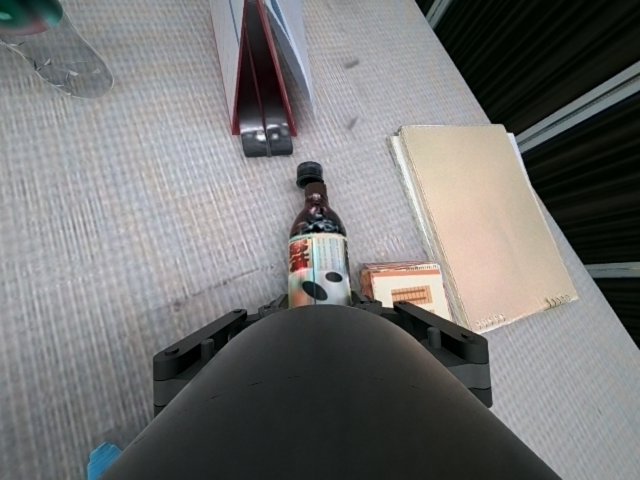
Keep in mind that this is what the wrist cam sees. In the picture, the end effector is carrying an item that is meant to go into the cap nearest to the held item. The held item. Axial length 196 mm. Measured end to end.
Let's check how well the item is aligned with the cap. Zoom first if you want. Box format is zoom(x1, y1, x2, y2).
zoom(270, 150, 380, 260)
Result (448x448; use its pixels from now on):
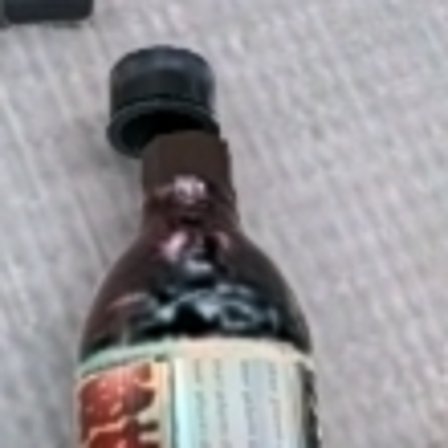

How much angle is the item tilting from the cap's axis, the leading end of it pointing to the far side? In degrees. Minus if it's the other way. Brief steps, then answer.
If it were straight, the item would be seen about 61° from end-on
It's seen about 62° from end-on
Its back end leans 62 - 61 = 1° to the far side, so its leading end points to the near side
Final answer: -1

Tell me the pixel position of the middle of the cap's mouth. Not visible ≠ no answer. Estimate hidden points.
x=163, y=135

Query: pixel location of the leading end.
x=186, y=154

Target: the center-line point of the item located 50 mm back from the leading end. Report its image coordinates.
x=194, y=331

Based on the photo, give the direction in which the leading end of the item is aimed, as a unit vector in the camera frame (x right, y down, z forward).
[-0.04, -0.97, 0.22]

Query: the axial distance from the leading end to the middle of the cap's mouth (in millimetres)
5.7 mm

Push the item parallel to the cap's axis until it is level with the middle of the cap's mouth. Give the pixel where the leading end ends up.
x=186, y=135

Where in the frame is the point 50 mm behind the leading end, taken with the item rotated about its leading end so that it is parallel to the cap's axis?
x=193, y=331

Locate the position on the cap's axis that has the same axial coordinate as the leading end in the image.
x=164, y=154
